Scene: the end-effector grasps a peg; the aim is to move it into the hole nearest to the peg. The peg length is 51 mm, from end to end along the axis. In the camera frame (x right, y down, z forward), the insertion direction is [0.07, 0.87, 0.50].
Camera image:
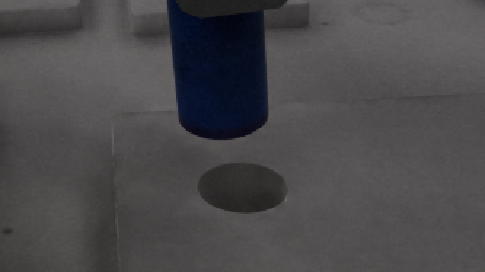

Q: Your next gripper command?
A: Swing the peg's tail end 4 degrees right, pivoting on its bottom. Shift the peg 3.6 mm right and 5.7 mm to the far side. Then guide it straight in.
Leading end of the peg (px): (223, 117)
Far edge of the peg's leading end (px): (224, 94)
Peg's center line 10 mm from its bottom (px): (219, 68)
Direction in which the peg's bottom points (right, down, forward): [0.14, 0.86, 0.50]
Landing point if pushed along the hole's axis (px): (222, 203)
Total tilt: 4 degrees
